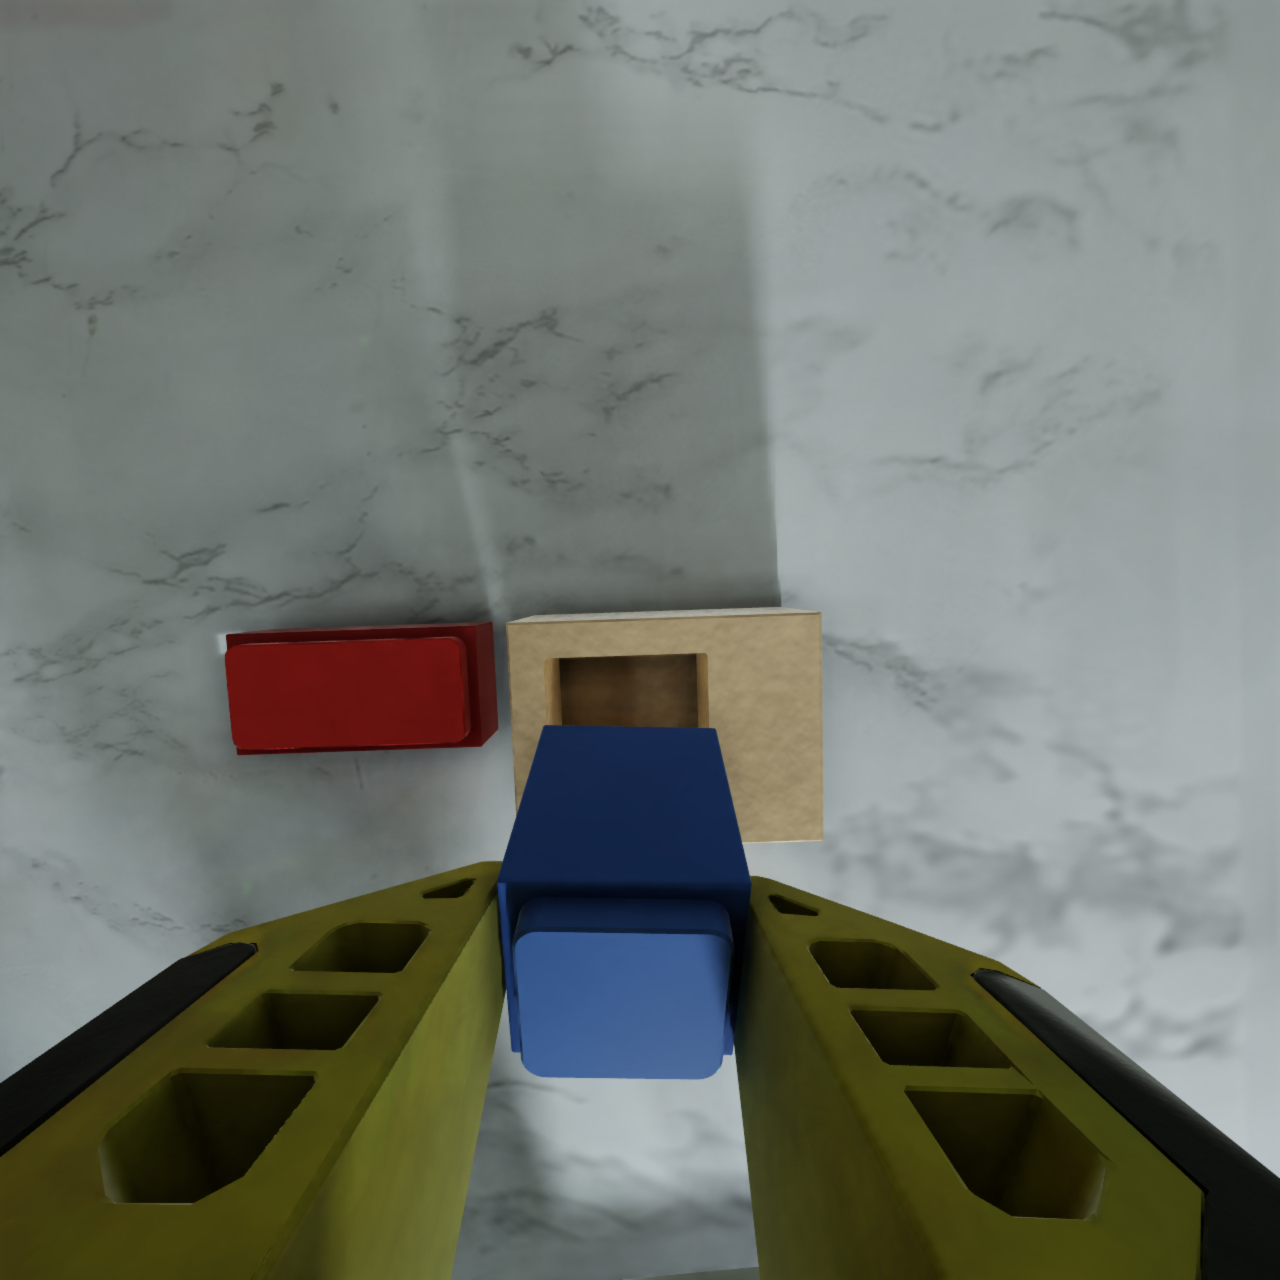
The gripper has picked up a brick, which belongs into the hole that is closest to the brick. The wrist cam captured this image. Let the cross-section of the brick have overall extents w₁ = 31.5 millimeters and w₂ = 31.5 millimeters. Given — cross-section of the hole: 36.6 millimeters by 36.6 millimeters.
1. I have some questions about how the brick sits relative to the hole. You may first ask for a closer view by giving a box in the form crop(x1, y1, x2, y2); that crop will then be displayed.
crop(220, 550, 870, 1200)
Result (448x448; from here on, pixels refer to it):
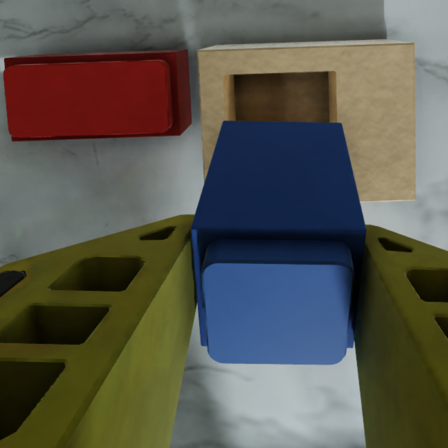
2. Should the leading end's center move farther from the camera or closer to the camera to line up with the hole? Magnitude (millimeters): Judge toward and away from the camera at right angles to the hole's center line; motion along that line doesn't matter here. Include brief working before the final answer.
Leading end at [281, 171], hole at [281, 128]
Gap along the axis ≈ 20.9 mm
Pushed straight in, it lands at [282, 148]
Its miss has a component of 20.4 px farther from the camera
Scale that way ≈ 2.99 px/mm
Offset = 20.4 / 2.99 = 6.8 mm
Answer: 6.8 mm closer
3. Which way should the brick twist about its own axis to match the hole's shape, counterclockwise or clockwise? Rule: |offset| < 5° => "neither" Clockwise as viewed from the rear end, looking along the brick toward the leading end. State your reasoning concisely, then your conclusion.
Across its leading end, its midline runs from [224, 170] to [338, 172]
Matched to the hole, that would run from [225, 172] to [338, 169]
So it's rolled about 3° clockwise
Answer: neither
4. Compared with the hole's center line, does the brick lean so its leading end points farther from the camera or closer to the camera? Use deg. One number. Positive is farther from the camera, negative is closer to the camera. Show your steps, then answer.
If it were straight, the brick would be seen about 20° from end-on
It's seen about 36° from end-on
Its rear end leans 36 - 20 = 16° farther from the camera, so its leading end points closer to the camera
Answer: -16
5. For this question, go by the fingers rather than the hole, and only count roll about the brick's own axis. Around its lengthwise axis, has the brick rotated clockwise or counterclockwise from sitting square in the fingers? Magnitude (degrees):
1° counterclockwise
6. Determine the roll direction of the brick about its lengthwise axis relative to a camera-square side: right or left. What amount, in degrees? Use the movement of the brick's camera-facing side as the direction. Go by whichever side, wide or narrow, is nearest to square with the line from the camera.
1° left
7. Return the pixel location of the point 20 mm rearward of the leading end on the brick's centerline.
[280, 223]
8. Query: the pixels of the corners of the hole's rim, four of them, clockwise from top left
[222, 74], [335, 70], [338, 180], [228, 184]
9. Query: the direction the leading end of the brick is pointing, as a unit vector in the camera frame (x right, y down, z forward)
[0.00, -0.37, 0.93]
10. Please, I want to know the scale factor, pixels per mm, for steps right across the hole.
3.1
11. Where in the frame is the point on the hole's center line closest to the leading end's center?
[280, 147]
